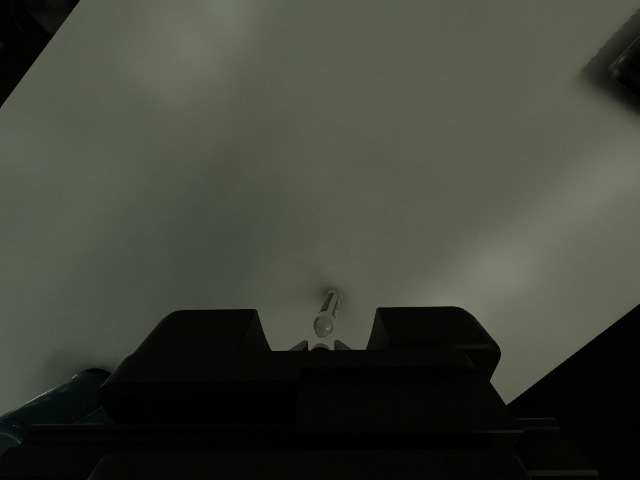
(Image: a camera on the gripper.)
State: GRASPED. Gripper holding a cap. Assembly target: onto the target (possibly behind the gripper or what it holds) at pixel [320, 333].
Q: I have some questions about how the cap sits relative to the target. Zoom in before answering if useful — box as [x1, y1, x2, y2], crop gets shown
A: [270, 300, 370, 400]
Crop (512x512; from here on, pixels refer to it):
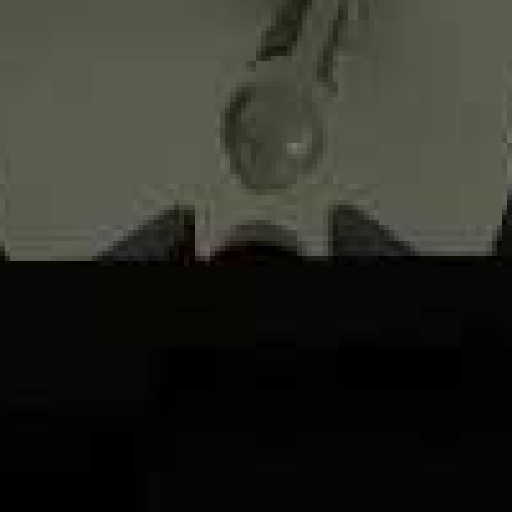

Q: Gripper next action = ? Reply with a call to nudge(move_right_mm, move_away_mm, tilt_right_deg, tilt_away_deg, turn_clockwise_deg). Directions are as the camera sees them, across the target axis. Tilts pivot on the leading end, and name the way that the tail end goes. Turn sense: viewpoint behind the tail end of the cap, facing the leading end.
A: nudge(-4.2, -5.2, 0, 14, 0)
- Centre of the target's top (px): [259, 173]
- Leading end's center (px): [262, 280]
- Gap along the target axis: 19 mm
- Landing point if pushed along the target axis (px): [277, 215]
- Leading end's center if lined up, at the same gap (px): [241, 233]
